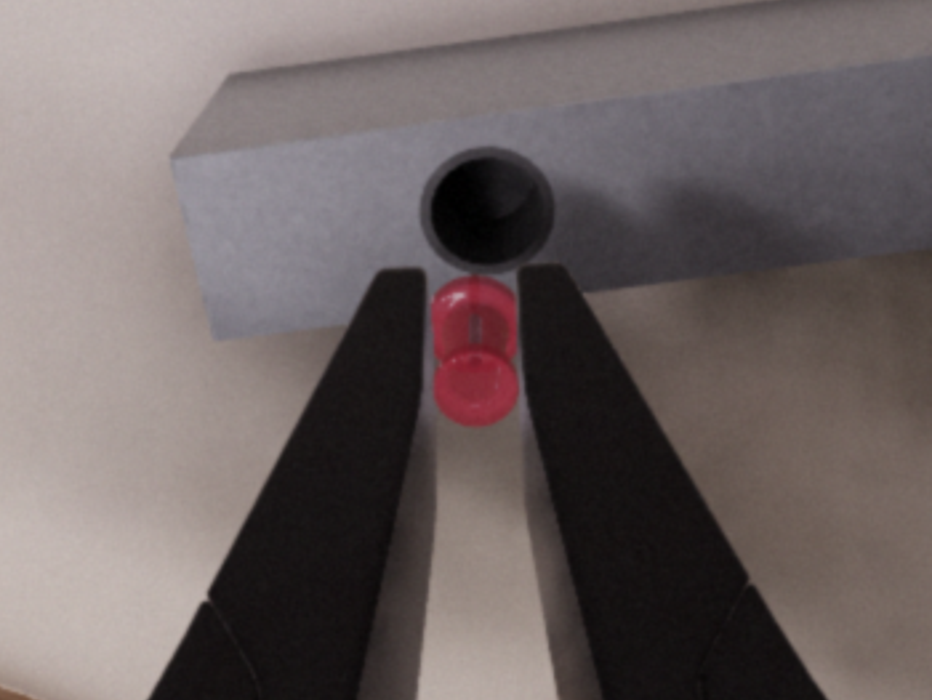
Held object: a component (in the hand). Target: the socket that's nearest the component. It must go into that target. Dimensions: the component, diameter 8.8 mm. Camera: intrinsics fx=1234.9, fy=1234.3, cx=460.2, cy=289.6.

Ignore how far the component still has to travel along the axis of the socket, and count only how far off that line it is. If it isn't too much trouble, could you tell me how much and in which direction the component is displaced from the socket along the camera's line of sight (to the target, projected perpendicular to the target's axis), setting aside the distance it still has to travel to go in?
1 mm away from the camera

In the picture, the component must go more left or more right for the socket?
More right

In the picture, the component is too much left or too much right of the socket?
Too much left
